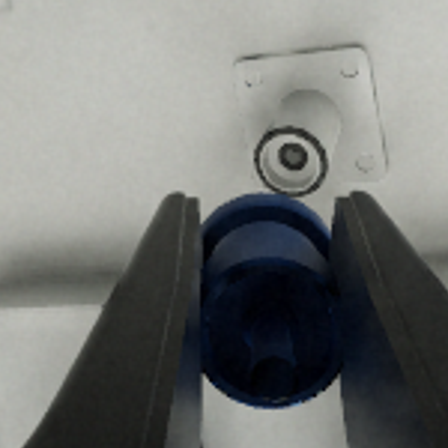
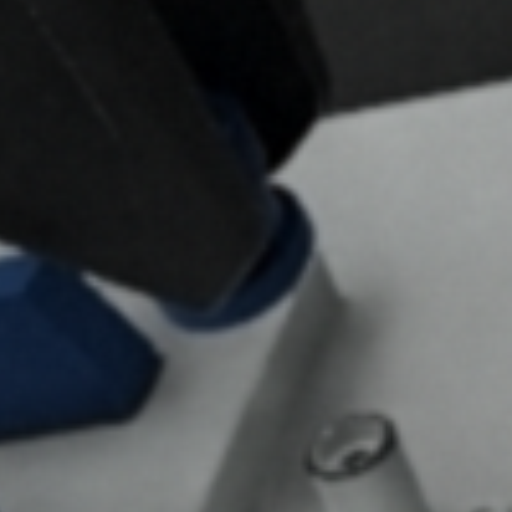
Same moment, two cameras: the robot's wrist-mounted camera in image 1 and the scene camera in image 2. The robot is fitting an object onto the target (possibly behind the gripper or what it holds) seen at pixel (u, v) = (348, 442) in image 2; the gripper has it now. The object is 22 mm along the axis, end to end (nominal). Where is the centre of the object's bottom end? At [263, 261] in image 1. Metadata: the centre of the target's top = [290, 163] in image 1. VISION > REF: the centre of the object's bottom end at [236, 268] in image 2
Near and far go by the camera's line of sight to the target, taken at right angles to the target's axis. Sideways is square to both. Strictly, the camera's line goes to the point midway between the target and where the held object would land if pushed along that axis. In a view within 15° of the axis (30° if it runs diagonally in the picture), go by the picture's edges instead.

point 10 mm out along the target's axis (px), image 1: [275, 197]
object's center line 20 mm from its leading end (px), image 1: [274, 367]
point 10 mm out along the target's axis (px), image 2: [306, 351]
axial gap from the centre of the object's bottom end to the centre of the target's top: 19.0 mm
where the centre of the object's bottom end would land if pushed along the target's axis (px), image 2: [319, 445]
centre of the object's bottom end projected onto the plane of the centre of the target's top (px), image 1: [293, 187]
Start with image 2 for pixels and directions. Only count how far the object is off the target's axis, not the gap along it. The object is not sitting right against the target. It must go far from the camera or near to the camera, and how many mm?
Near to the camera, by 1.5 mm.
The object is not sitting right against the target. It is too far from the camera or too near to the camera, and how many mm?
Too far from the camera, by 1.5 mm.
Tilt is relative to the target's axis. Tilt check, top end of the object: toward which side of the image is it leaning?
Left
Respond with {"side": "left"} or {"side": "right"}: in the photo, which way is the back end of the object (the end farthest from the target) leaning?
{"side": "left"}
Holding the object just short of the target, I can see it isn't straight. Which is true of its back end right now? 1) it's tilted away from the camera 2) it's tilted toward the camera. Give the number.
2
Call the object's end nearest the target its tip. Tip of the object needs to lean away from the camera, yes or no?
No
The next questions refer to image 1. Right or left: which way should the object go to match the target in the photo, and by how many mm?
Left, 1.3 mm
